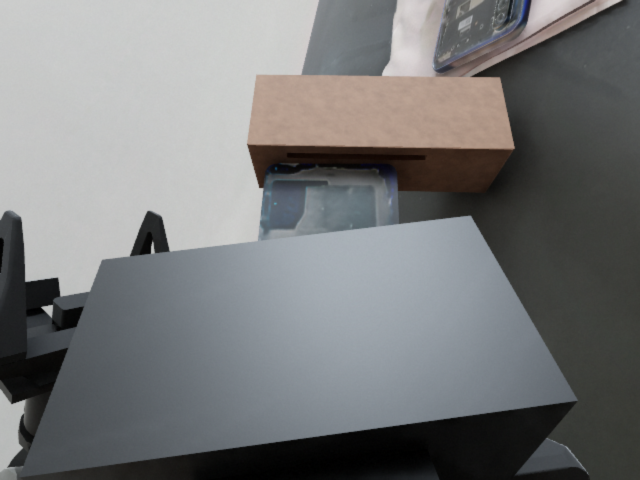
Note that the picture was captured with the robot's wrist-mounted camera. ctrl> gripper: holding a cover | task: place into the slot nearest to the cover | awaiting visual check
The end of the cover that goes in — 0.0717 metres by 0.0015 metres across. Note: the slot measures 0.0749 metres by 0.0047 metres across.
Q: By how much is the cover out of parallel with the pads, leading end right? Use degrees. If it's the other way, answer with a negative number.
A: 8
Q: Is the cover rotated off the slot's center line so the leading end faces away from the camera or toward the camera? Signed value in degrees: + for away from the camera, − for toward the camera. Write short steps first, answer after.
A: If it were straight, the cover would be seen about 54° from end-on
It's seen about 55° from end-on
Its back end leans 55 - 54 = 1° away from the camera, so its leading end points toward the camera
Answer: -1
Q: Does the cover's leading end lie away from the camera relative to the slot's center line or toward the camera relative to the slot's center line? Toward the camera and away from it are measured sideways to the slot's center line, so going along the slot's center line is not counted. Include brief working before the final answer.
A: Leading end at [329, 163], slot at [356, 156]
Gap along the axis ≈ 1.0 mm
Pushed straight in, it lands at [330, 161]
Its miss has a component of 5.2 px away from the camera
Scale that way ≈ 1.1 px/mm
Offset = 5.2 / 1.1 = 4.7 mm
Answer: Away
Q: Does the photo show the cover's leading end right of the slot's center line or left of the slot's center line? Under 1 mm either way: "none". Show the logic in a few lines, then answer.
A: Leading end at [329, 163], slot at [356, 156]
Gap along the axis ≈ 1.0 mm
Pushed straight in, it lands at [330, 161]
Its miss has a component of 26.1 px left
Scale that way ≈ 1.84 px/mm
Offset = 26.1 / 1.84 = 14.2 mm
Answer: Left
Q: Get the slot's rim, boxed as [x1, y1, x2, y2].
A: [287, 152, 427, 160]
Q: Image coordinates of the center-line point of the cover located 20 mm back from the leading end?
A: [329, 194]
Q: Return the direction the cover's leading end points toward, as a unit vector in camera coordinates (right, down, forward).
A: [0.02, -0.91, 0.42]
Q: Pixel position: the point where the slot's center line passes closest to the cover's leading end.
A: [356, 158]
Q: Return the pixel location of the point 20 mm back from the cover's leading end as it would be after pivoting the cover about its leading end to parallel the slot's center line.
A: [329, 194]
